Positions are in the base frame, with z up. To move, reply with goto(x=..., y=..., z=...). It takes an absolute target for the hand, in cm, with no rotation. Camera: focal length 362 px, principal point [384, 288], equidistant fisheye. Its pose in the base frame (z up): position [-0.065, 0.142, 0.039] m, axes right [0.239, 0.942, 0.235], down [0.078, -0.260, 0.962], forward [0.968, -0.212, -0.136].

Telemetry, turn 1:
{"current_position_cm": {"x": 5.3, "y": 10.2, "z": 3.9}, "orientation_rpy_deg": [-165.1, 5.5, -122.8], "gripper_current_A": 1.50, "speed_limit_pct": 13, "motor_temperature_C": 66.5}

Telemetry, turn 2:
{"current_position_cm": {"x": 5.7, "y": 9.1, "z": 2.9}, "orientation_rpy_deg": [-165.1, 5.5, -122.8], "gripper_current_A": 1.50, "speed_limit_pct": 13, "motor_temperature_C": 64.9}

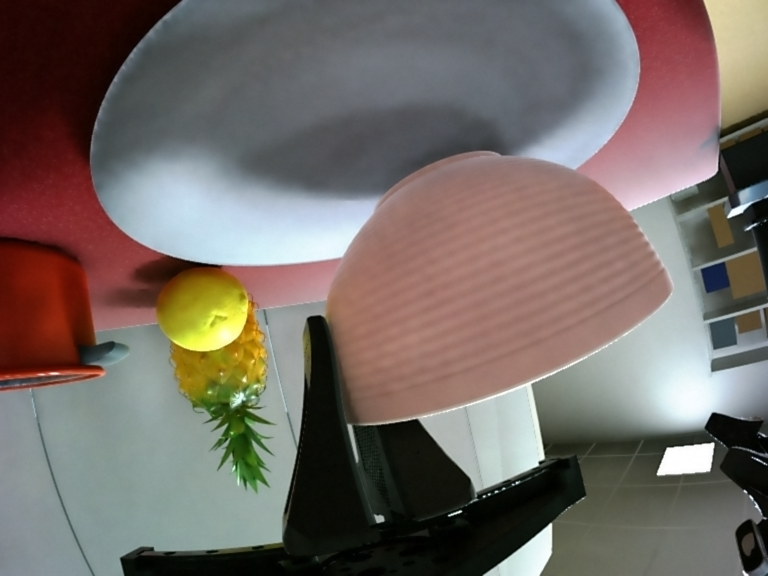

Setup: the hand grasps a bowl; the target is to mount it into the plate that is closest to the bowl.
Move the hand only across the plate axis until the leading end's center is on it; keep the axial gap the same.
goto(x=4.1, y=7.0, z=2.9)

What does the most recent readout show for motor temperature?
64.9 C

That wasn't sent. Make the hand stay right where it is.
goto(x=5.7, y=9.1, z=2.9)
